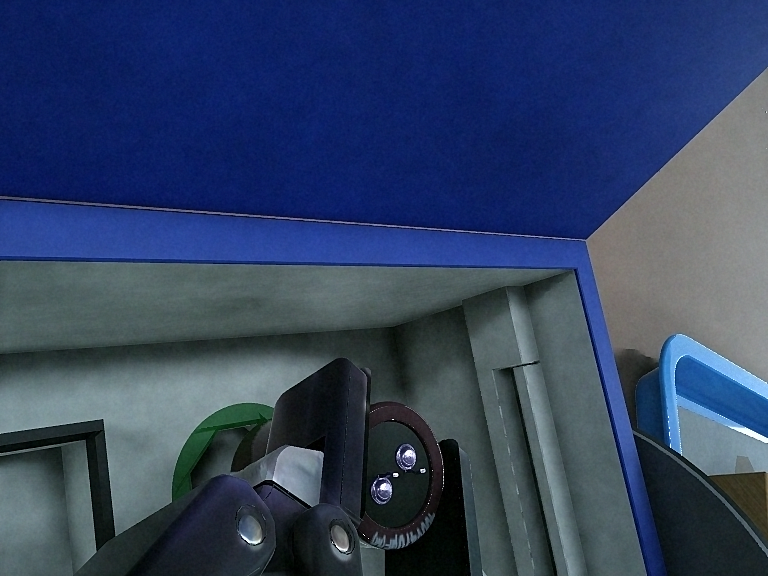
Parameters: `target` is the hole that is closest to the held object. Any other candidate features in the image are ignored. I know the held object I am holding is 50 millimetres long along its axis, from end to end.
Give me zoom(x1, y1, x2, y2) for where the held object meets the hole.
zoom(150, 186, 540, 576)
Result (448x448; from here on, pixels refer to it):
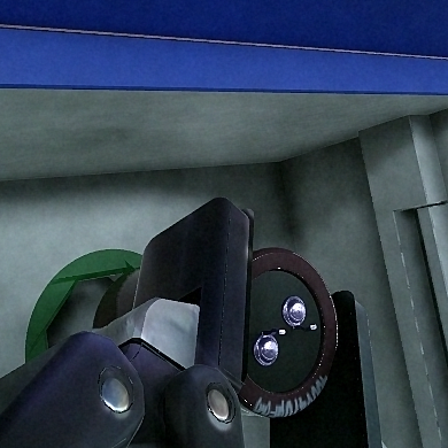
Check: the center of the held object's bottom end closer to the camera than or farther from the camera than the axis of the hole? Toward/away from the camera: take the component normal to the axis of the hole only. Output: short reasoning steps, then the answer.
Leading end at (149, 333), hole at (116, 345)
Gap along the axis ≈ 6.4 mm
Pushed straight in, it lands at (134, 334)
Its miss has a component of 18.3 px farther from the camera
Scale that way ≈ 3.77 px/mm
Offset = 18.3 / 3.77 = 4.9 mm
Answer: Farther
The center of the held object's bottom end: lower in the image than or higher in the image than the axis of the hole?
Higher
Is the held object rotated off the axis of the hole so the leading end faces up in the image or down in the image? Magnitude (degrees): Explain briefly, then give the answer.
Leading end at (149, 333)
50 mm back along its center line: (296, 329)
If it were straight, that would be at (298, 319)
The difference has a component of 10.2 px down in the image
At about 5.71 px/mm, that's 10.2 / 5.71 = 1.8 mm
Its back end leans asin(1.8 / 50) = 2° that way, so its leading end points up in the image
Answer: Up, 2 deg
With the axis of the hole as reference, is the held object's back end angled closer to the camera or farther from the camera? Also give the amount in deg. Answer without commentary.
Closer, 1 deg
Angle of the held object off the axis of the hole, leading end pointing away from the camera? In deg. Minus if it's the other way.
1
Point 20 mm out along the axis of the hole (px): (165, 341)
